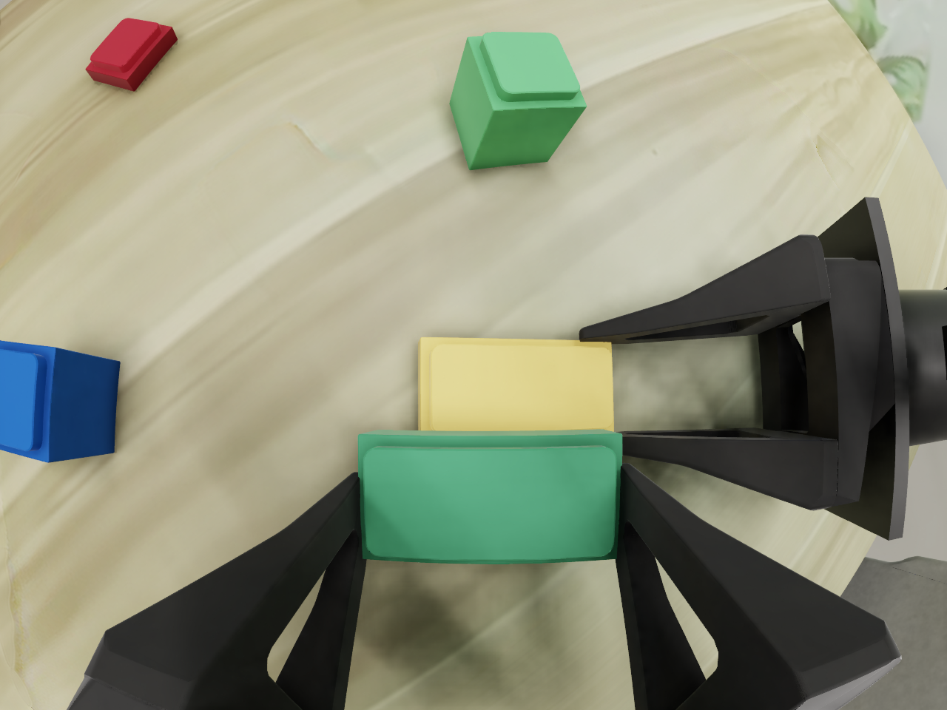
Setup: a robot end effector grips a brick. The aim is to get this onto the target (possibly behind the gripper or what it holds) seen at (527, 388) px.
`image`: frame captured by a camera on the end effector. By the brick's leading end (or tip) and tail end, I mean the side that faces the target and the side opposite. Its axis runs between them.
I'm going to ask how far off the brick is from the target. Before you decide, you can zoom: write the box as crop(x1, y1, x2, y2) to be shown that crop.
crop(170, 190, 690, 710)
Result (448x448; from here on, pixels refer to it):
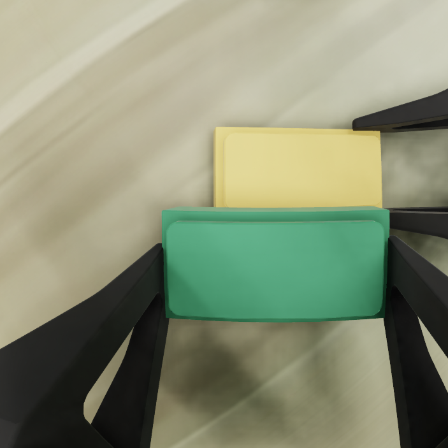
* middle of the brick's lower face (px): (275, 256)
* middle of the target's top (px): (308, 171)
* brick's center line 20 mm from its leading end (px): (275, 269)
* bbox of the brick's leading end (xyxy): [177, 205, 373, 299]
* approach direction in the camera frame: [-0.20, 0.11, 0.97]
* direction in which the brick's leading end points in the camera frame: [0.04, 0.10, 0.99]
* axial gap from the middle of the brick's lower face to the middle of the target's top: 8.4 mm
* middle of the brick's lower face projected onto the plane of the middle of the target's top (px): (269, 252)
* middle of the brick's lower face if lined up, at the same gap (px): (315, 169)

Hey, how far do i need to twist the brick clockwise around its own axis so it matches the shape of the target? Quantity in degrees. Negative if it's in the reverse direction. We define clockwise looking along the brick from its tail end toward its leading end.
-1

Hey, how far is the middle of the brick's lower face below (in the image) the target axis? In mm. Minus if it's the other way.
30.3

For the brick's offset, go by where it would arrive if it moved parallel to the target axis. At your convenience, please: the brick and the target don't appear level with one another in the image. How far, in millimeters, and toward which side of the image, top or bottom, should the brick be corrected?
Toward the top, 30.3 mm

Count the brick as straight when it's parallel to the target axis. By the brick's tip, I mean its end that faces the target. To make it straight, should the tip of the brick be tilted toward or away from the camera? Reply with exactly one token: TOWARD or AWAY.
TOWARD

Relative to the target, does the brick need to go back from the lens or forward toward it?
Back from the lens, 7.2 mm.

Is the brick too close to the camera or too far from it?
Too close
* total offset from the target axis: 31.1 mm
